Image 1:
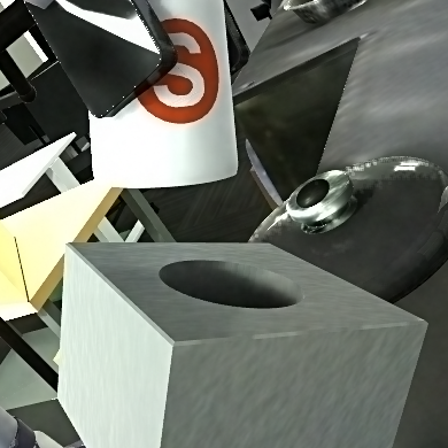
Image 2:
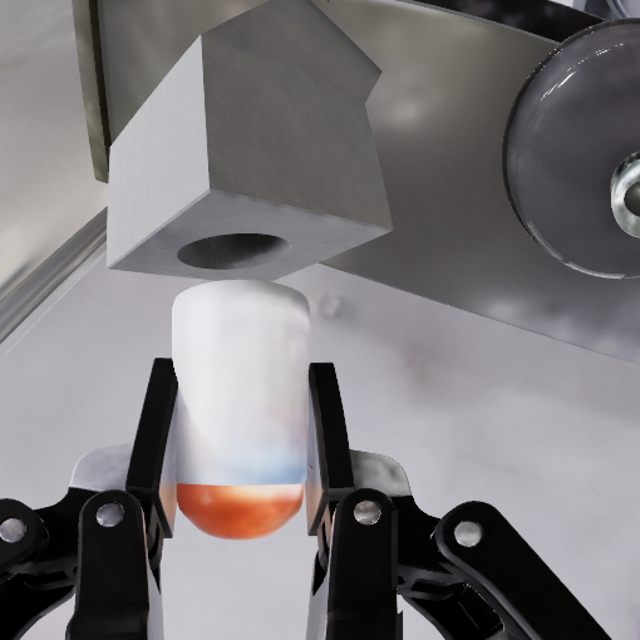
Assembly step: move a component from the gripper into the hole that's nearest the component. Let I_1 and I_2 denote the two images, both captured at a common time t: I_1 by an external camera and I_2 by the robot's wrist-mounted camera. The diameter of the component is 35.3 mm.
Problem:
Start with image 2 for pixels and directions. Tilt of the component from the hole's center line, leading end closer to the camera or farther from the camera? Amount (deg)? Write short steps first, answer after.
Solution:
If it were straight, the component would be seen about 79° from end-on
It's seen about 69° from end-on
Its rear end leans 79 - 69 = 10° closer to the camera, so its leading end points farther from the camera
So: 10° farther
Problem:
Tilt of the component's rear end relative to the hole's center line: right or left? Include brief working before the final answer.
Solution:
Leading end at (241, 305)
50 mm back along its center line: (239, 504)
If it were straight, that would be at (256, 499)
The difference has a component of 16.2 px left
At about 4.23 px/mm, that's 16.2 / 4.23 = 3.8 mm
Its rear end leans asin(3.8 / 50) = 4° that way, so its leading end points right
So: Left
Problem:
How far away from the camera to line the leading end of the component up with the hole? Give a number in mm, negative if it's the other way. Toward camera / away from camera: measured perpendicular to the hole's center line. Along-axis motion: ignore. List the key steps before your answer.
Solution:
Image 2: leading end at (241, 305), hole at (234, 253)
Image 1: leading end at (166, 177), hole at (231, 281)
Let g be the gap along the axis, d the offset away from image 2's camera, and s the offset to the right in image 2
s ≈ 0.8 mm
In image 2 it looks 13.7 mm out along the axis: 0.95 g + 0.3 d = 13.7
In image 1 it looks -19.9 mm across the axis (right is positive): 0.93 d + 0.36 s = -19.9
Solving: g = 21.3 mm, d = -21.7 mm
So: 21.7
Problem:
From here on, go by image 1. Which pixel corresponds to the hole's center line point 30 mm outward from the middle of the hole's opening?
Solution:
(251, 156)
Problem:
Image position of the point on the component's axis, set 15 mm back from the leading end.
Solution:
(161, 113)
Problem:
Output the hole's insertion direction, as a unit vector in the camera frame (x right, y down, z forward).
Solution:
[-0.14, 0.92, 0.37]
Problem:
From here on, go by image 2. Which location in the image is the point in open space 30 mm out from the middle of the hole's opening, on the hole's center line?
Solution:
(241, 348)
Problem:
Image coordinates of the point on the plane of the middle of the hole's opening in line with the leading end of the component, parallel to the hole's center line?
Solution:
(235, 229)
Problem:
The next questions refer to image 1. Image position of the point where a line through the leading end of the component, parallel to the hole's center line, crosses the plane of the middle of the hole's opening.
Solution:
(157, 260)
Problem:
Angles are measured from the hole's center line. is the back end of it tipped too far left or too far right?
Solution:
left
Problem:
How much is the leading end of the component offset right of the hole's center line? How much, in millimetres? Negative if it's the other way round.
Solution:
-19.3
